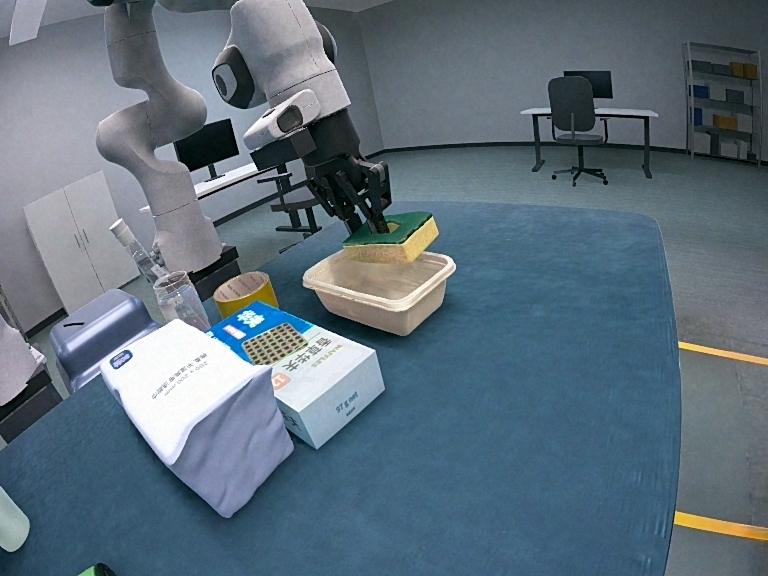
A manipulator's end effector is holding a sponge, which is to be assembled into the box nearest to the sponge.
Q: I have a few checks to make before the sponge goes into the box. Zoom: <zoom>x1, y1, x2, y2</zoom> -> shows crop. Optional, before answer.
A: <zoom>260, 80, 610, 430</zoom>
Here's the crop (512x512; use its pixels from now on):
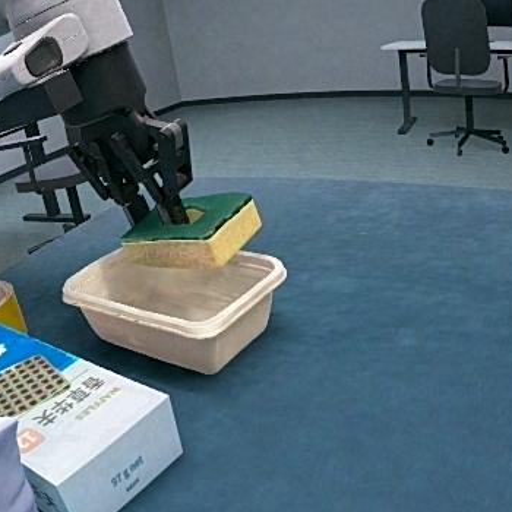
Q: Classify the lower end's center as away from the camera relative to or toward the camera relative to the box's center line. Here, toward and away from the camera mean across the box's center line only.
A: Away
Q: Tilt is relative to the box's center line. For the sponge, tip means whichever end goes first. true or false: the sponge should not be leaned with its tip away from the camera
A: true
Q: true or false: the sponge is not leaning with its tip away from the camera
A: false
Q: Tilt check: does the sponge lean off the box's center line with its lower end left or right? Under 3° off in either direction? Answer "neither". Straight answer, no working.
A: Right
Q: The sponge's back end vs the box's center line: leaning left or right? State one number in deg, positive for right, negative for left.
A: -12
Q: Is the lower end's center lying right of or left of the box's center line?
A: Right
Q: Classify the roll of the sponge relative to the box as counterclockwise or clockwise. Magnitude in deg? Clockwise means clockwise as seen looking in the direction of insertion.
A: 0°
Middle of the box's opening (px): (167, 275)
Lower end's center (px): (192, 245)
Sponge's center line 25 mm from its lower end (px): (181, 220)
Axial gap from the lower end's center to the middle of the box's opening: 17.0 mm
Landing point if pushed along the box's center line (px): (195, 262)
